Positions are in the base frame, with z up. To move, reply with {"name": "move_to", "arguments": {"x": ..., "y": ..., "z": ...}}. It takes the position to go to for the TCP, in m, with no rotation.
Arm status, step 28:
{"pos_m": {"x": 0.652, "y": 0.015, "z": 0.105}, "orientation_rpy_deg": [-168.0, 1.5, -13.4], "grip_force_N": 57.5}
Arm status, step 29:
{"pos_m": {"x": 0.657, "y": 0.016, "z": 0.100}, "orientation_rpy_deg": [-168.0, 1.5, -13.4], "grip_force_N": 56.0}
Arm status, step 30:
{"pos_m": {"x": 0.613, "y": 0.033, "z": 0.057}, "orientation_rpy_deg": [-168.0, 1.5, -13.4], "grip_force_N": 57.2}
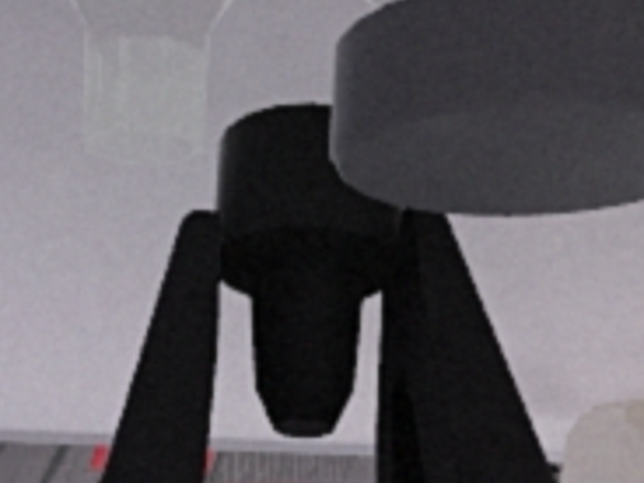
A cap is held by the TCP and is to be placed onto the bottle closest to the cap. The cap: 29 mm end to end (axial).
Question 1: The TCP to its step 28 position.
{"name": "move_to", "arguments": {"x": 0.652, "y": 0.015, "z": 0.105}}
